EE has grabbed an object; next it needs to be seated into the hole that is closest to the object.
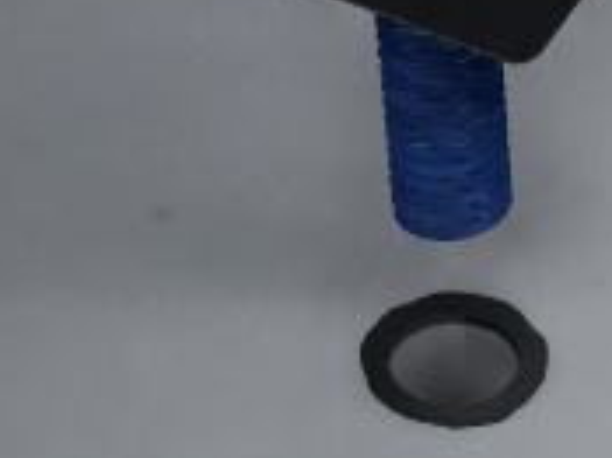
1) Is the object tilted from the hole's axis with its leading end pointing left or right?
right
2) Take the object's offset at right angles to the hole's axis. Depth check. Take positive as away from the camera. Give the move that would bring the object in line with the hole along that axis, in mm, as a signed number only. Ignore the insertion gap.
-4.5
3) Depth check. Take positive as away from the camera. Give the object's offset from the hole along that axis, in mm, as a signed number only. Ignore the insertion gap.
+4.5
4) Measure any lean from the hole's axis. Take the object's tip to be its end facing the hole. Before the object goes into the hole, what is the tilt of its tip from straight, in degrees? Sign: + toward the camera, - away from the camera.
+7.1°
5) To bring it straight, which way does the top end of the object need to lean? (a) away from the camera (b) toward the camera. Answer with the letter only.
b
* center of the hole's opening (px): [454, 359]
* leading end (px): [452, 206]
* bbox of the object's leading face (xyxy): [391, 170, 513, 242]
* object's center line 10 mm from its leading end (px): [444, 83]
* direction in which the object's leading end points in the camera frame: [0.01, 0.81, 0.59]
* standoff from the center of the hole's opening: 9.9 mm
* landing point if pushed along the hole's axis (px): [453, 312]
